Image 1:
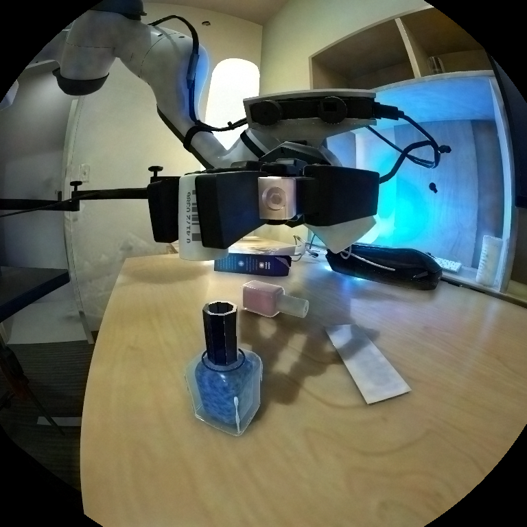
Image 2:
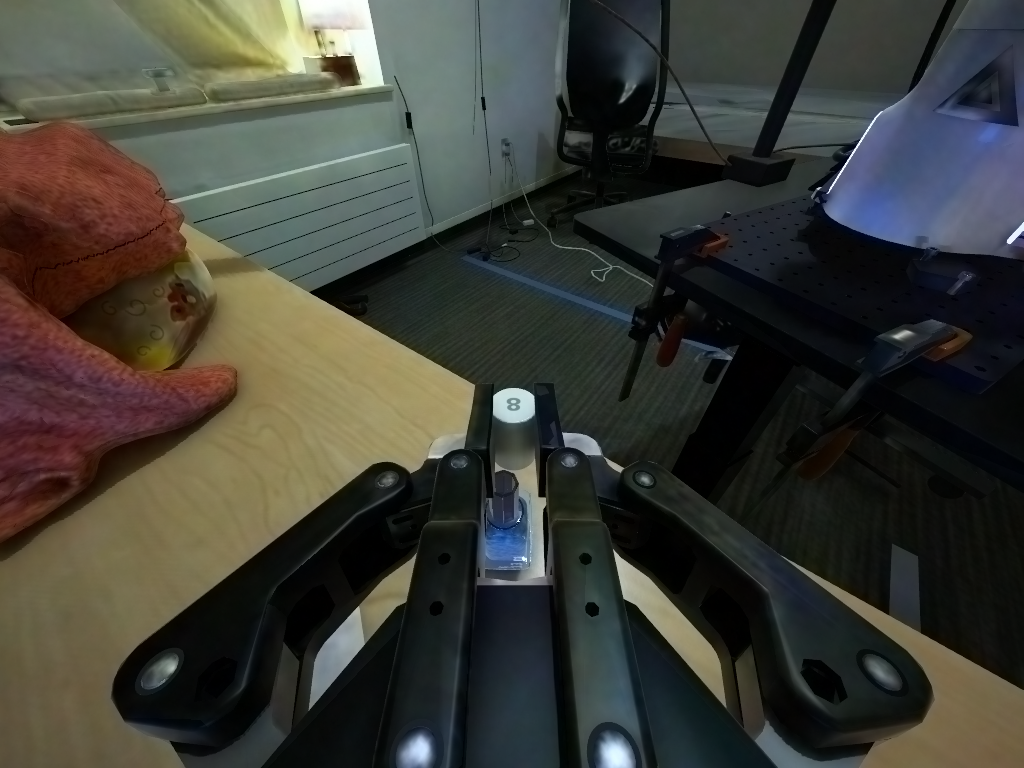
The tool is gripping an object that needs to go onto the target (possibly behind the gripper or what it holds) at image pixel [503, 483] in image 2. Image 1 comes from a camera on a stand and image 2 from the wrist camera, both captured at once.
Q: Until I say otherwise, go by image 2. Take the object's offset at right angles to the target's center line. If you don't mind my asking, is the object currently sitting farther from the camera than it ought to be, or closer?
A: farther
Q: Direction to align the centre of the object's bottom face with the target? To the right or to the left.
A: Left
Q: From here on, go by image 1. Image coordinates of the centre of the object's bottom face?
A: (203, 255)
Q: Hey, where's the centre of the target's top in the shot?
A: (220, 307)
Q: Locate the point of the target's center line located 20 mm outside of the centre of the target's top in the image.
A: (218, 256)
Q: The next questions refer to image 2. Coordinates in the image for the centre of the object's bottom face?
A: (513, 451)
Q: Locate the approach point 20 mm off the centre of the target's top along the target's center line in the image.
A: (501, 456)
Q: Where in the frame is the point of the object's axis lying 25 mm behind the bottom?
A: (513, 409)
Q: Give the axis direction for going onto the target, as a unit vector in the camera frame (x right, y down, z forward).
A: [0.01, 0.72, 0.70]
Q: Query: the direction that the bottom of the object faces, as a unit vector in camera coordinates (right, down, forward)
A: [0.01, 0.72, 0.69]
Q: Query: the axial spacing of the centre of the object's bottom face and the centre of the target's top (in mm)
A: 20.1 mm
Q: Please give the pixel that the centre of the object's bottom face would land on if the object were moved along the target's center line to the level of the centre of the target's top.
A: (514, 478)
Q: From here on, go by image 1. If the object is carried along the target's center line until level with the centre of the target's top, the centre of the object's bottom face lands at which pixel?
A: (206, 307)
